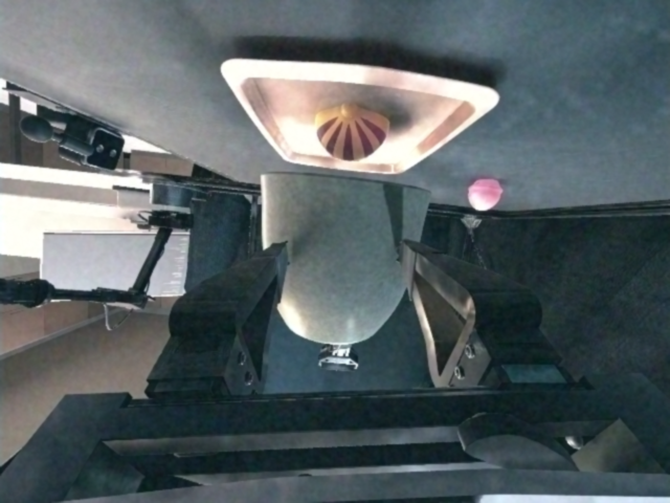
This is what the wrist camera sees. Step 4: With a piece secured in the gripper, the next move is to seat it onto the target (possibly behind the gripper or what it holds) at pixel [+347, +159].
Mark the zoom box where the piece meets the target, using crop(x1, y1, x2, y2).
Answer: crop(220, 70, 500, 350)
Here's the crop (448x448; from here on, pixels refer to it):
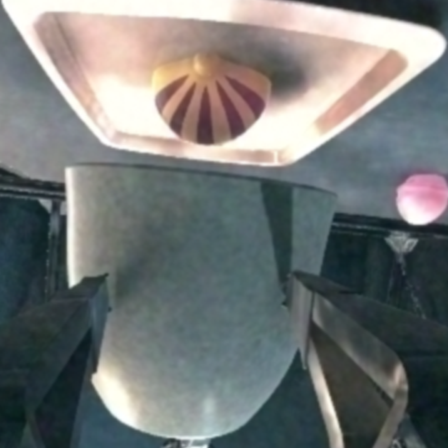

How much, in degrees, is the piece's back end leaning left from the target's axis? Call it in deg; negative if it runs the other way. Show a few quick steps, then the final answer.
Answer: Leading end at (200, 182)
50 mm back along its center line: (190, 286)
If it were straight, that would be at (189, 287)
The difference has a component of 0.6 px right
At about 2.04 px/mm, that's 0.6 / 2.04 = 0.3 mm
Its back end leans asin(0.3 / 50) = 0° that way
Answer: 0

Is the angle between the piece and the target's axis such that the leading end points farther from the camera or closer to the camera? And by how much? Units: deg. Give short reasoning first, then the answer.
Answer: If it were straight, the piece would be seen about 81° from end-on
It's seen about 86° from end-on
Its back end leans 86 - 81 = 5° farther from the camera, so its leading end points closer to the camera
Answer: Closer, 5°
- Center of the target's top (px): (204, 142)

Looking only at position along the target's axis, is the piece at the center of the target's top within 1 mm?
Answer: No
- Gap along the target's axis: 20.5 mm
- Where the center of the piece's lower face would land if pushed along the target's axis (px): (205, 137)
